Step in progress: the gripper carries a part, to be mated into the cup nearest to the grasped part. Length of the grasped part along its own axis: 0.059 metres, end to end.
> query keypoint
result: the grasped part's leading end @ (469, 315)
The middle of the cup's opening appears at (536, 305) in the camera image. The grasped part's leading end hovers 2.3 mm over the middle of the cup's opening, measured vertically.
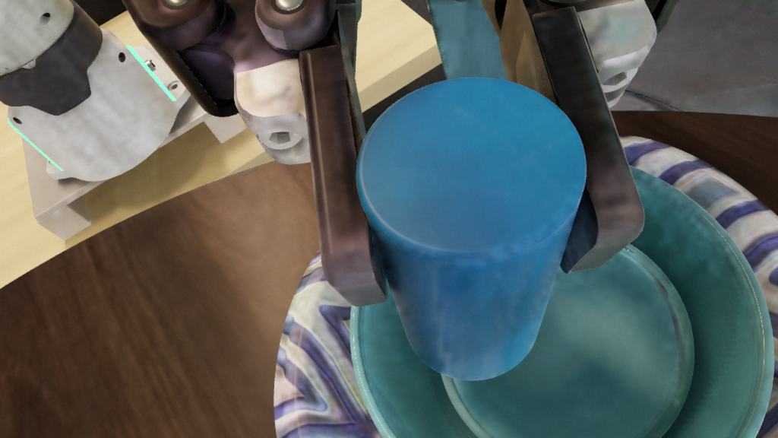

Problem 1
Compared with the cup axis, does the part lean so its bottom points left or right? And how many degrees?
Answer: left, 6°

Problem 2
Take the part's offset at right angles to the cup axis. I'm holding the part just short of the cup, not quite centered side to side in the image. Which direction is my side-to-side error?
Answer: Leftward.

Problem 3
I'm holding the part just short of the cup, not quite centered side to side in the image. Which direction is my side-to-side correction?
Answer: Rightward.

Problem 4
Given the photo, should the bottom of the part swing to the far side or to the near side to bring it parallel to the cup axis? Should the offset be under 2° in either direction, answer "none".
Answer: near side

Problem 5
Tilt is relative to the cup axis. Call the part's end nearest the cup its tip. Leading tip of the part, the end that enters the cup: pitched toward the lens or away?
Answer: Away

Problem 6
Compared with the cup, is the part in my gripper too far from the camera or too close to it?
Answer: It's too close to the camera.

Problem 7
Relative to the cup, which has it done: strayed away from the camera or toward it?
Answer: toward
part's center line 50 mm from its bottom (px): (466, 196)
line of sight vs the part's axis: 20°
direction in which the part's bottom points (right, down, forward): [0.14, 0.51, 0.85]
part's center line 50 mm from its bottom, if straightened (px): (427, 188)
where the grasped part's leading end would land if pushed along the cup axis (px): (471, 319)
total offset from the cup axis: 15.1 mm
